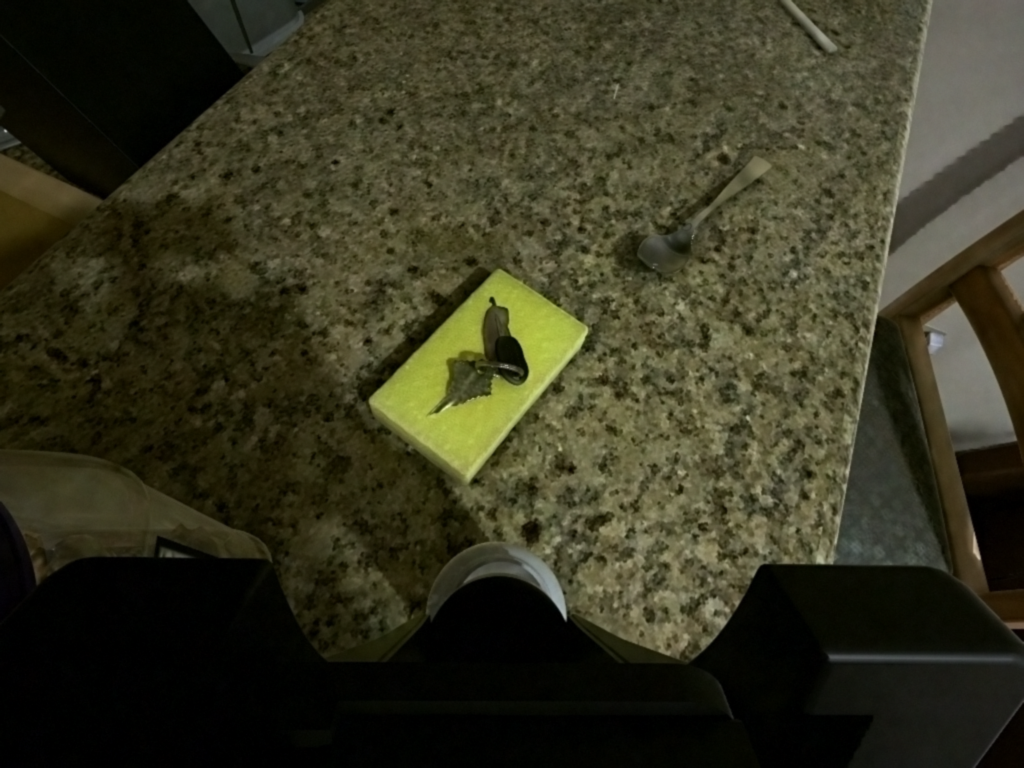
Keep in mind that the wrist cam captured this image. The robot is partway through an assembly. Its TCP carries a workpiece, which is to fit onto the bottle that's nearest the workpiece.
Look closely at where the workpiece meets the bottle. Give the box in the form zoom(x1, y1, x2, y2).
zoom(380, 480, 660, 760)
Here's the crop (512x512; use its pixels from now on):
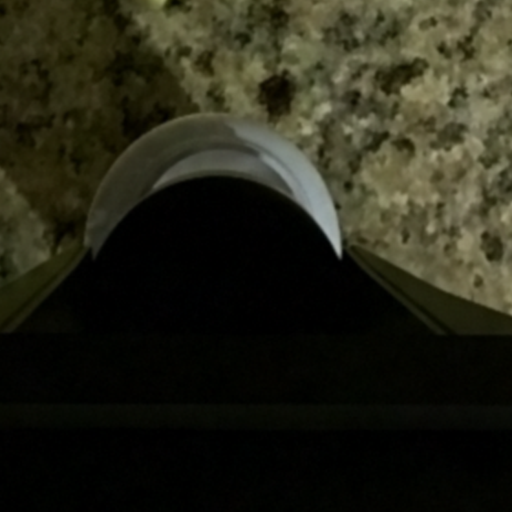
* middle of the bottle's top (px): [221, 237]
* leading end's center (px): [217, 301]
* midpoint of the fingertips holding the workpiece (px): [209, 267]
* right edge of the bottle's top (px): [313, 238]
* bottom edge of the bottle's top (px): [220, 342]
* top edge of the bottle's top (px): [222, 141]
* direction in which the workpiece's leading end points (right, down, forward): [-0.02, 0.24, 0.97]
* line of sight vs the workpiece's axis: 12 degrees
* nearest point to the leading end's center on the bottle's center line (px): [224, 234]
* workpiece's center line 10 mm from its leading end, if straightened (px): [221, 301]
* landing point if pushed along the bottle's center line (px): [214, 301]
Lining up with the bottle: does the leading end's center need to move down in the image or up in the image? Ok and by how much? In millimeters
9.9 mm up
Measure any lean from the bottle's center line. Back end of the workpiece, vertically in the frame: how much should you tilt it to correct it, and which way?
12°, up
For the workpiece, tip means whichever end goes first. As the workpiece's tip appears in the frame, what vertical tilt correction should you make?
Tip tilted down
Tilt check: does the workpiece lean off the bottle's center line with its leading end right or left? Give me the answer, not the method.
right
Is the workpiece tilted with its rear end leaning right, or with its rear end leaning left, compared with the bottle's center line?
left
